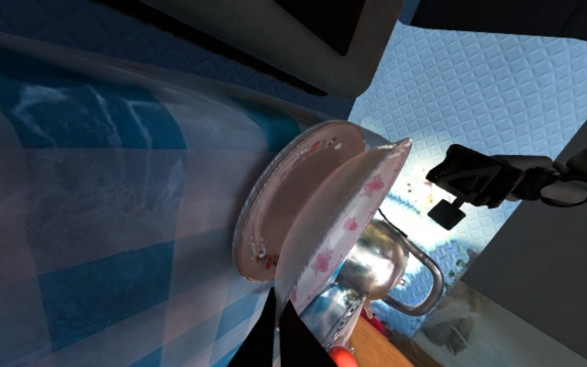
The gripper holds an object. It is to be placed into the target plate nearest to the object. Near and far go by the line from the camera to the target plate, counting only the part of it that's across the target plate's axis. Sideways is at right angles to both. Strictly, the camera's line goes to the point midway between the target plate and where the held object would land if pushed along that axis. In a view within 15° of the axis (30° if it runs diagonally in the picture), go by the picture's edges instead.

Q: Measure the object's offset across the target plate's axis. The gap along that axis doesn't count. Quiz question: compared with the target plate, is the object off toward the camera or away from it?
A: Toward it
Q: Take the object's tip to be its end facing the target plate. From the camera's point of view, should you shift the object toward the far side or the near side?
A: The far side
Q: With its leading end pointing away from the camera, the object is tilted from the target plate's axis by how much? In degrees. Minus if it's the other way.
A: -7
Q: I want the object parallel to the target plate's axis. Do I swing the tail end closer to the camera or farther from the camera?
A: closer
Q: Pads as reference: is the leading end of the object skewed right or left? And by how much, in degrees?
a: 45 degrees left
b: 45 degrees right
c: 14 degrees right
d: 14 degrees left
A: a
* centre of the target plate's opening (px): (313, 211)
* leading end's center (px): (319, 213)
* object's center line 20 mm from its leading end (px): (337, 225)
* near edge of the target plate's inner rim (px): (272, 182)
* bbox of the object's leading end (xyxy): [281, 164, 351, 257]
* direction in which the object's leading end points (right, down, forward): [-0.74, -0.51, 0.44]
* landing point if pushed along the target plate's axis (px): (311, 207)
